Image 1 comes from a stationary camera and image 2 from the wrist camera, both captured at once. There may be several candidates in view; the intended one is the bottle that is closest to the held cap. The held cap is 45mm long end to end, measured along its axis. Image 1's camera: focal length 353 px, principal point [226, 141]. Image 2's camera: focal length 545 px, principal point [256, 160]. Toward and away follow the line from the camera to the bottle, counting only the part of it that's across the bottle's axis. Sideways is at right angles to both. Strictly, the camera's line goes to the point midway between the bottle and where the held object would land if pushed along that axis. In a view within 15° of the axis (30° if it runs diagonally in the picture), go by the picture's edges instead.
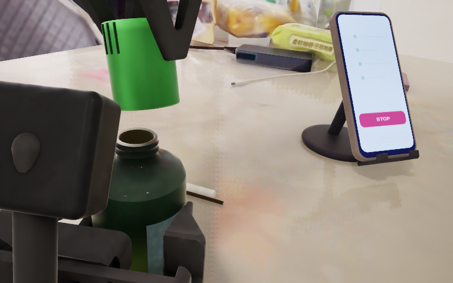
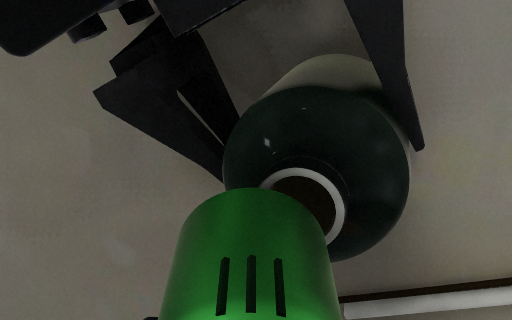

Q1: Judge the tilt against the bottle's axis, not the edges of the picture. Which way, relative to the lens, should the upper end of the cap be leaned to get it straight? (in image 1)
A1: Toward the lens

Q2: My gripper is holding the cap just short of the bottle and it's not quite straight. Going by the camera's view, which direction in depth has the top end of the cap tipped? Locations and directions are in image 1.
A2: Away from the camera

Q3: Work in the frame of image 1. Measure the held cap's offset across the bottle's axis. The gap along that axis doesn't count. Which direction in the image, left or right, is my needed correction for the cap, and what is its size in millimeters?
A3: Left, 7.1 mm

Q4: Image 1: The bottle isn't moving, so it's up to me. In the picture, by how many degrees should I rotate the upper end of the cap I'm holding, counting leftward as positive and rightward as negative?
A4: -5.3°

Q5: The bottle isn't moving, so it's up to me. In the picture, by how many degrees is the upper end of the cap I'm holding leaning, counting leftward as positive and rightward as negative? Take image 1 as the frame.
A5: 5.3°

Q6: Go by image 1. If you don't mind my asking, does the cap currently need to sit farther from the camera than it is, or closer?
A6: farther
